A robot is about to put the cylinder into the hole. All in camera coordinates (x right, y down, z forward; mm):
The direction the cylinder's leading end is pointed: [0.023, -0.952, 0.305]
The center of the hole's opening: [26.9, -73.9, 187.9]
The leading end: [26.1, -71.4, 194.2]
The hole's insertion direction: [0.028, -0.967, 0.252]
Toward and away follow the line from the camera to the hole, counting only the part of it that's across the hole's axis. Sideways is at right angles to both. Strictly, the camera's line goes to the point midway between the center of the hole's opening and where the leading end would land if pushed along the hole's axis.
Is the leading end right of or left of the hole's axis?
left

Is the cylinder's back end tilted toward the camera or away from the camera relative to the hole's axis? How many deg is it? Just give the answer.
toward, 3°

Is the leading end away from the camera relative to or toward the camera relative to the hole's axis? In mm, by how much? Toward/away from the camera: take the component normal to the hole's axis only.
away, 6.5 mm

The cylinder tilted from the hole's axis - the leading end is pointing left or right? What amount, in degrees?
left, 1°
